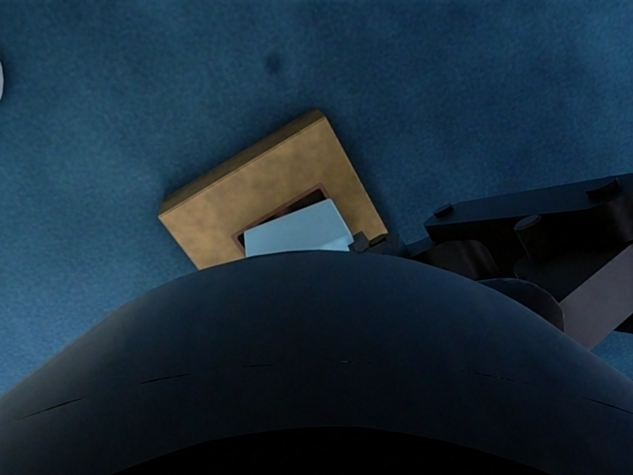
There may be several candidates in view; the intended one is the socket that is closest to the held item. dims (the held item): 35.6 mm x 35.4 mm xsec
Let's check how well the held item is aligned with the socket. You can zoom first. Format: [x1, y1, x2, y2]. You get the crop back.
[140, 110, 400, 370]
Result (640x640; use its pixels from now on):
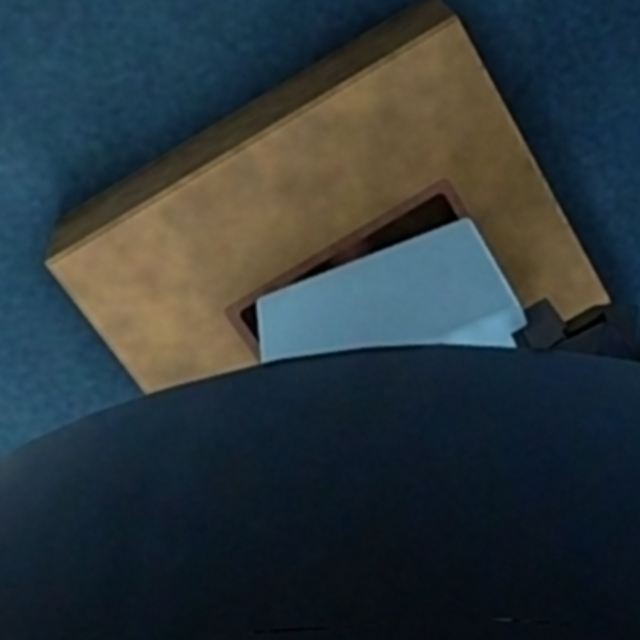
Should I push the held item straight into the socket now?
Not yet. Twist the held item 10 degrees counterclockwise, as seen from its back end. Then slide it straight in.
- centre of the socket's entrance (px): (397, 342)
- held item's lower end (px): (400, 351)
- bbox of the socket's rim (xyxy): [237, 190, 547, 481]
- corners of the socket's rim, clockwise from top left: (237, 312), (442, 190), (547, 370), (356, 481)
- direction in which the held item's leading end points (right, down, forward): [-0.16, -0.39, 0.91]
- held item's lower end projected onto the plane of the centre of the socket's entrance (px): (396, 342)
